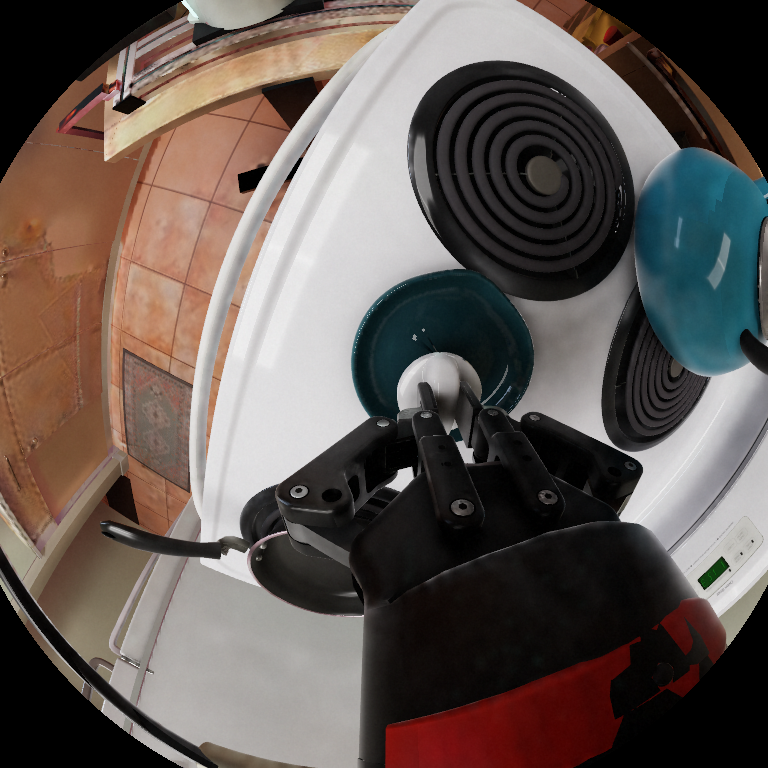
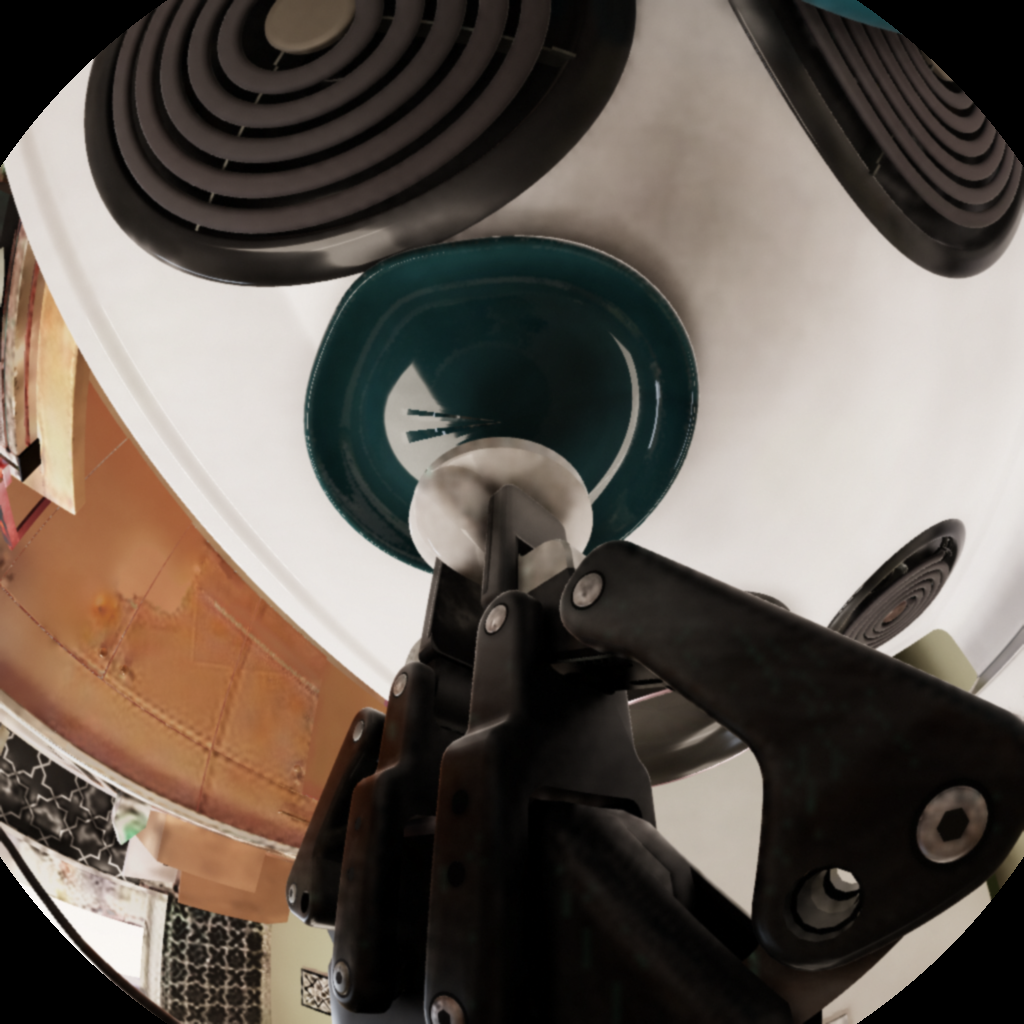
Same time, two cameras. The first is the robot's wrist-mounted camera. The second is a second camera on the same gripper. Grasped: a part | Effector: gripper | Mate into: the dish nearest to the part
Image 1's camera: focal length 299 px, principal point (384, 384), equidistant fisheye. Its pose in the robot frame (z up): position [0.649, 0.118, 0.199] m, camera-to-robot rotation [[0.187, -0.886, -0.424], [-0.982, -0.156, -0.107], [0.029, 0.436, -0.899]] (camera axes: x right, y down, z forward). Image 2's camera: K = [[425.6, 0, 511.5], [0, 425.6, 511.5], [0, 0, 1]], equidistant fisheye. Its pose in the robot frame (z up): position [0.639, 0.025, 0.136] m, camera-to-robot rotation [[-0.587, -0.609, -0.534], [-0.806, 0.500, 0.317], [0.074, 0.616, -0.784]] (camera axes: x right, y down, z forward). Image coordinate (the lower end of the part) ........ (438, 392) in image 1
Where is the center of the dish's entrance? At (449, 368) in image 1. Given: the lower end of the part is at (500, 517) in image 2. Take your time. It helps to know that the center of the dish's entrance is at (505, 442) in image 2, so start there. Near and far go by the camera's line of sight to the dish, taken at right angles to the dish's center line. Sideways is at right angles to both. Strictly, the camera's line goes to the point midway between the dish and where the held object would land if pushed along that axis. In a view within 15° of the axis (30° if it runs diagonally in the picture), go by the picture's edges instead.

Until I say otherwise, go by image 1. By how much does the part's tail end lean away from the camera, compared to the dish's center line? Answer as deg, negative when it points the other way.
-2.9

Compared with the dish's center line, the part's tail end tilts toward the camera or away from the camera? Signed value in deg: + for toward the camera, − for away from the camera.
2.9
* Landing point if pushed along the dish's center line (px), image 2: (497, 476)
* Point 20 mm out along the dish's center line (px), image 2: (510, 478)

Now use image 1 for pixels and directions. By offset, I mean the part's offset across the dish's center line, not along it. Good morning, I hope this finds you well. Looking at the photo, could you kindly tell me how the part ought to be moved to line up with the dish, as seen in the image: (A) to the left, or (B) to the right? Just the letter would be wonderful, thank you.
B
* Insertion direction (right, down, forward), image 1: [-0.03, -0.44, 0.90]
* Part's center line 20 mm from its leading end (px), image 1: (445, 407)

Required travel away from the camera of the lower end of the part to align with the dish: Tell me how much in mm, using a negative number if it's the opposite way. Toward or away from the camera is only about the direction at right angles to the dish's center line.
-0.3

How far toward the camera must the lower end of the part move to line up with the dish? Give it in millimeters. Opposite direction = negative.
0.3
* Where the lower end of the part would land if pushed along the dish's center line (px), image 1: (432, 377)

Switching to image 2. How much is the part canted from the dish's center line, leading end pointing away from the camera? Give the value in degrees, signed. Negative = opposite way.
1.3
